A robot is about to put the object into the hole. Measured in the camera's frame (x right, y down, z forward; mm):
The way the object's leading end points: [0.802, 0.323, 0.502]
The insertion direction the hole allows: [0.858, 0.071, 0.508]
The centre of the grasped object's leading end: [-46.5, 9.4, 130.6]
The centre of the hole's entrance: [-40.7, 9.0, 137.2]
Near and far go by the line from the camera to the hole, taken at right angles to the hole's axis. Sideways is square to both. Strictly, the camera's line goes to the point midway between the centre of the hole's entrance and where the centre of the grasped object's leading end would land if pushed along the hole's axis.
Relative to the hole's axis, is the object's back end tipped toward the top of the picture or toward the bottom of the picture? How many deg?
15 degrees up
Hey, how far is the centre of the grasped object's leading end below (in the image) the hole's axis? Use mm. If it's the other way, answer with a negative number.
1.1
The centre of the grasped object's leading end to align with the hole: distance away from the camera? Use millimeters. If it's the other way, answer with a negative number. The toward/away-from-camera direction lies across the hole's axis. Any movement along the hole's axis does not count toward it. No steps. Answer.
2.6
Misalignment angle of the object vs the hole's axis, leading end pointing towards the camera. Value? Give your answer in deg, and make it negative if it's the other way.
-2
